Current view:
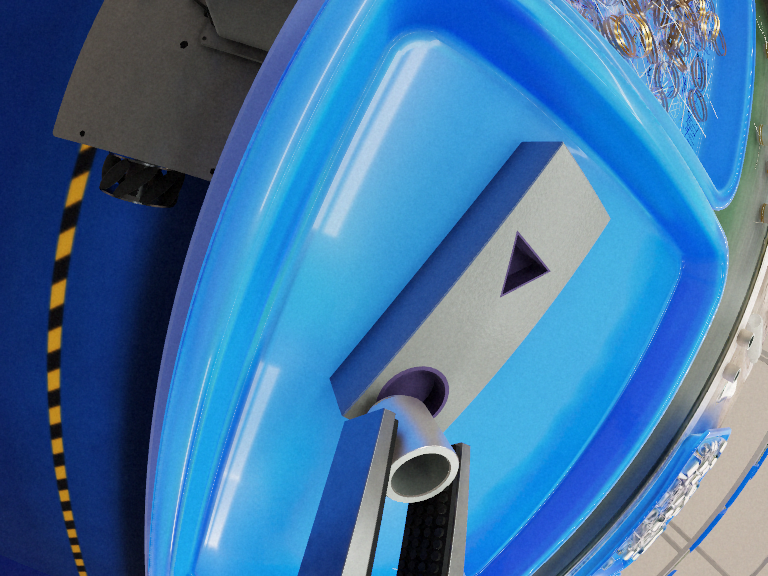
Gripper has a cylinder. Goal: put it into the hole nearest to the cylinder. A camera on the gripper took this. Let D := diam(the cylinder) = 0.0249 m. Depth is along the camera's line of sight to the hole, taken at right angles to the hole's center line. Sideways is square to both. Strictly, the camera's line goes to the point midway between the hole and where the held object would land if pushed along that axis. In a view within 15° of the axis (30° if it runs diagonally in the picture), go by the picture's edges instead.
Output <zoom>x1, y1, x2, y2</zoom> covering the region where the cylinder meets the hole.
<zoom>280, 330, 490, 540</zoom>
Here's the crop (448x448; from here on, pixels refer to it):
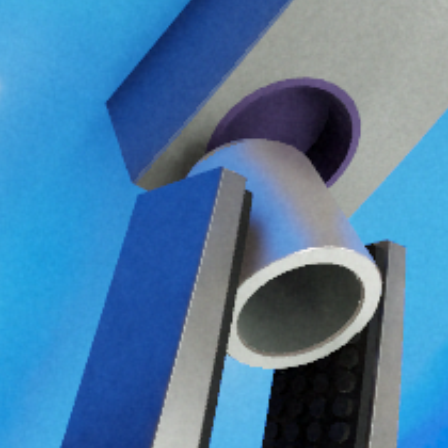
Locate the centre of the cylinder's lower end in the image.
(241,188)
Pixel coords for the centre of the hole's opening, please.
(285,149)
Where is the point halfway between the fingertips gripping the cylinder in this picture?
(272,240)
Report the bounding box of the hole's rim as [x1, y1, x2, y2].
[213, 86, 352, 207]
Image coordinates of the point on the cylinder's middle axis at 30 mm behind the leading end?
(299,308)
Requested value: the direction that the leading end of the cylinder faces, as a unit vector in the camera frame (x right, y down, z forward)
[-0.25, -0.29, 0.92]
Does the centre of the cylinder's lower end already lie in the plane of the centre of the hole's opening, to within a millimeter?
no
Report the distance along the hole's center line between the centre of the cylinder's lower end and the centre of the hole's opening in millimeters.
4 mm
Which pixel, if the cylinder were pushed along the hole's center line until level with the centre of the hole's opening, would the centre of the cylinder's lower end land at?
(234,175)
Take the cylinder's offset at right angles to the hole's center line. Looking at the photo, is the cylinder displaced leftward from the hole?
Yes
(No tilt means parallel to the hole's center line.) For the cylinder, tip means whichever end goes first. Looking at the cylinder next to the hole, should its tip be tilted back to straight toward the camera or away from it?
Its tip should be tilted back toward the camera.
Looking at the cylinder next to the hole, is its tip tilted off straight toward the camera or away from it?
Its tip is tilted off away from the camera.
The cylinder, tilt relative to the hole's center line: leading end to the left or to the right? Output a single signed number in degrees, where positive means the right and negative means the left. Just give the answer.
+1
